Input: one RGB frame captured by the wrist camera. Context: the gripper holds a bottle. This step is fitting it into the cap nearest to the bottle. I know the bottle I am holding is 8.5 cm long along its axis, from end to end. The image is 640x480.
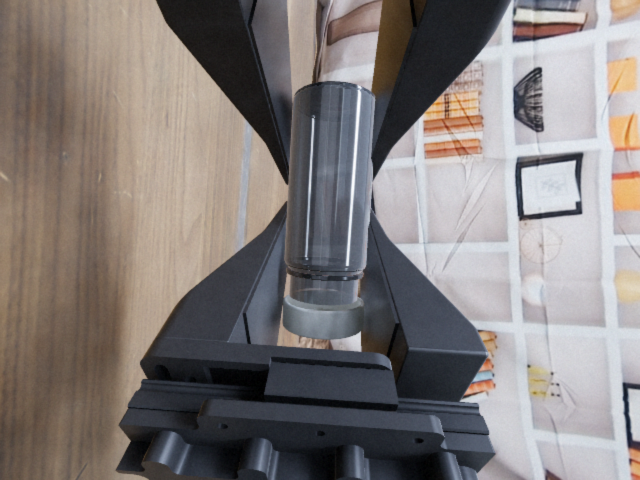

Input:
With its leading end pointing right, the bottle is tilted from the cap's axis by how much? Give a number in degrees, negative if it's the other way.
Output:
-1

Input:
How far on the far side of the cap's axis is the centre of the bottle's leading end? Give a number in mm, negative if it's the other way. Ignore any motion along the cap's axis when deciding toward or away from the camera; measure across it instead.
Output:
2

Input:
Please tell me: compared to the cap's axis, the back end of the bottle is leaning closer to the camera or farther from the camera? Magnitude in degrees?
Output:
1° farther
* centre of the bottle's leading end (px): (323, 295)
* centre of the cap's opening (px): (323, 299)
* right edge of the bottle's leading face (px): (357, 298)
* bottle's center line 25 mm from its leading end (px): (326, 240)
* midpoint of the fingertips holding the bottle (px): (329, 214)
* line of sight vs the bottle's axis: 76°
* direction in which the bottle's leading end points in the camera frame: [-0.06, 1.00, 0.05]
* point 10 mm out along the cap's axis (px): (324, 276)
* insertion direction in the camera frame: [-0.04, 1.00, 0.06]
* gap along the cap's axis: 1 mm
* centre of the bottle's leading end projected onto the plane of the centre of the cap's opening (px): (323, 298)
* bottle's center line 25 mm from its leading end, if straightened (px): (325, 240)
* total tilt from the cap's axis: 1°
